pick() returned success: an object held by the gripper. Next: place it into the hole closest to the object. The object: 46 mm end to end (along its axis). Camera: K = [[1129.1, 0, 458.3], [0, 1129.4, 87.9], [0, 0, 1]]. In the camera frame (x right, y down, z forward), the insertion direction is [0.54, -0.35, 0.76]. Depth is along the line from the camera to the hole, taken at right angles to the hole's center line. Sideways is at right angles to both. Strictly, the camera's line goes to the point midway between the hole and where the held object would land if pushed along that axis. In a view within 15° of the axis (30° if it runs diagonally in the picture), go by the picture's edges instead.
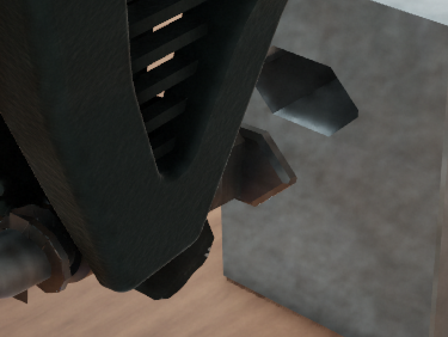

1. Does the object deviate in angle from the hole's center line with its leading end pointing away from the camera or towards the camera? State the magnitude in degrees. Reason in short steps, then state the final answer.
Leading end at (236, 154)
30 mm back along its center line: (79, 229)
If it were straight, that would be at (64, 252)
The difference has a component of 21.4 px towards the camera
At about 4.43 px/mm, that's 21.4 / 4.43 = 4.8 mm
Its back end leans asin(4.8 / 30) = 9° that way, so its leading end points away from the camera
Answer: away, 9°
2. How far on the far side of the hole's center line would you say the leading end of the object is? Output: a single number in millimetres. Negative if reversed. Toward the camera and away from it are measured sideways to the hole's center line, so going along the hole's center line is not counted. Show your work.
Leading end at (236, 154), hole at (300, 91)
Gap along the axis ≈ 20.9 mm
Pushed straight in, it lands at (329, 101)
Its miss has a component of 20.1 px towards the camera
Scale that way ≈ 4.42 px/mm
Offset = 20.1 / 4.42 = 4.5 mm
Answer: -4.5
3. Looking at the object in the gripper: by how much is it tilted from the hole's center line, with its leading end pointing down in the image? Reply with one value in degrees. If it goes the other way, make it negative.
+3
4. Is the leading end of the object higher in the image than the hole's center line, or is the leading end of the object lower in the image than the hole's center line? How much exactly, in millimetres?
lower, 3.6 mm
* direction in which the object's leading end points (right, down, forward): [0.45, -0.25, 0.86]
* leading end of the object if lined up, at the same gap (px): (206, 142)
